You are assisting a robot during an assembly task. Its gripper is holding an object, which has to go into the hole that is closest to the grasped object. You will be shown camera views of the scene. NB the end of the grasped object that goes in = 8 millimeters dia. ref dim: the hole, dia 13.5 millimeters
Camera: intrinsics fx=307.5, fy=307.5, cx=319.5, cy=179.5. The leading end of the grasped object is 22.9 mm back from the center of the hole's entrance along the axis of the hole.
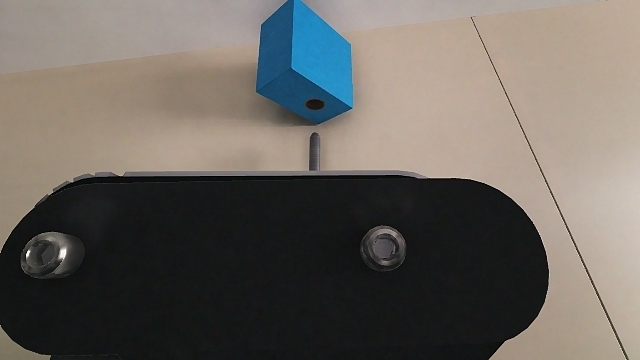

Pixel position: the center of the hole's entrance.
(315, 104)
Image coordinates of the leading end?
(315, 134)
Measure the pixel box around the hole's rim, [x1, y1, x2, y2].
[305, 99, 324, 109]
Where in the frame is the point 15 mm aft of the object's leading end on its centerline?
(314, 151)
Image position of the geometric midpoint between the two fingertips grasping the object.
(312, 332)
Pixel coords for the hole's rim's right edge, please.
(324, 104)
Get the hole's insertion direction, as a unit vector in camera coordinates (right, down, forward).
[0.00, -0.94, 0.33]
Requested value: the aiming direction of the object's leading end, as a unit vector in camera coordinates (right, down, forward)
[0.00, -0.90, 0.43]
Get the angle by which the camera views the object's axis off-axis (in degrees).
56
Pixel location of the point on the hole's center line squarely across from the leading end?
(314, 132)
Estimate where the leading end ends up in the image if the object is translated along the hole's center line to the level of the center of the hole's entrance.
(315, 106)
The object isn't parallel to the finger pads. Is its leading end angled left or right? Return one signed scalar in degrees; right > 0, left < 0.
0
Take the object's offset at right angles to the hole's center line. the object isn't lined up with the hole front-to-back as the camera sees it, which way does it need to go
forward, toward the camera
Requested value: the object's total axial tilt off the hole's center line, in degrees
6
